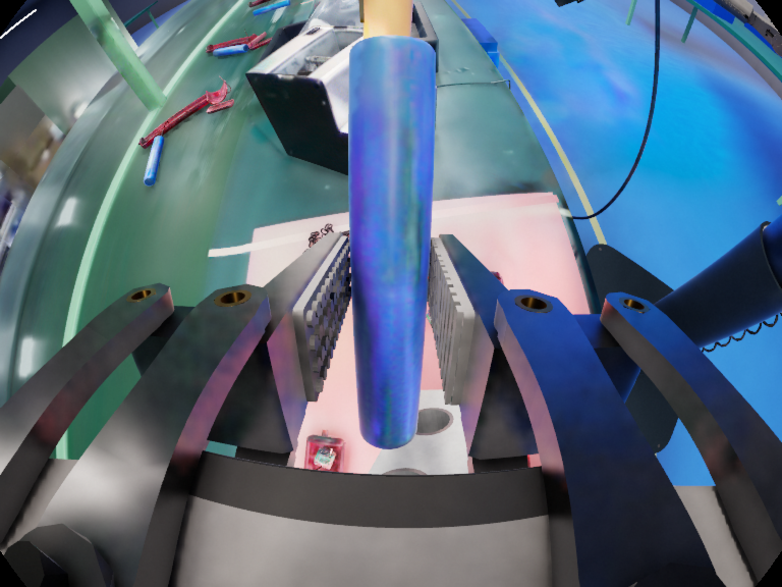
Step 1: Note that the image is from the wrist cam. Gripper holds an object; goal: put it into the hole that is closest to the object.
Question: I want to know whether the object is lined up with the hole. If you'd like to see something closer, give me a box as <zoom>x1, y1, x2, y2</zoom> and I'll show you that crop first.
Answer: <zoom>190, 170, 540, 520</zoom>
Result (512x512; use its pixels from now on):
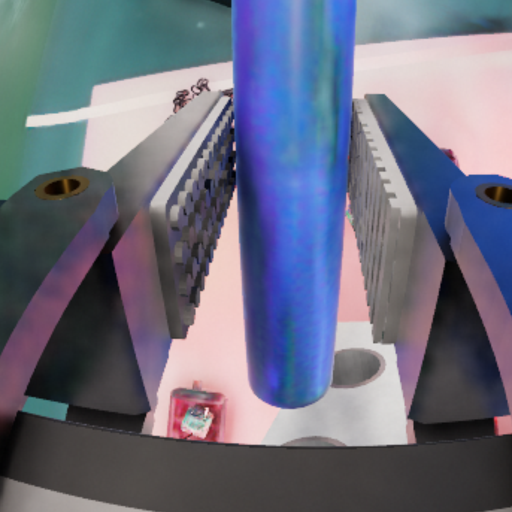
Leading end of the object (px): [289, 381]
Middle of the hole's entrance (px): [307, 466]
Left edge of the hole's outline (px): [267, 474]
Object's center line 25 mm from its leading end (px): [290, 318]
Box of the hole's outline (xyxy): [267, 440, 348, 496]
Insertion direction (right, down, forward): [0.16, 0.97, 0.18]
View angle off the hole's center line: 45°
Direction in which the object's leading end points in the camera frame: [-0.01, 0.92, 0.40]
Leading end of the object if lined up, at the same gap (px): [291, 387]
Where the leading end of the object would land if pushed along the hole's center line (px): [306, 460]
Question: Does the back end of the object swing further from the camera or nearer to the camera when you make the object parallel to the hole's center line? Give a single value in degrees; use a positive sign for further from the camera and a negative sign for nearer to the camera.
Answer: +15
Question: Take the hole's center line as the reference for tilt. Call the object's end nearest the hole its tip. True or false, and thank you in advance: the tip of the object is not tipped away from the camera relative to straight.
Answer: False
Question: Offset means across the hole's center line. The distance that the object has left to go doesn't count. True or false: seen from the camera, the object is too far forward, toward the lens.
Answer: False
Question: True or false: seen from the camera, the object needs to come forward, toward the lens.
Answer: True
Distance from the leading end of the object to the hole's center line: 3.4 mm
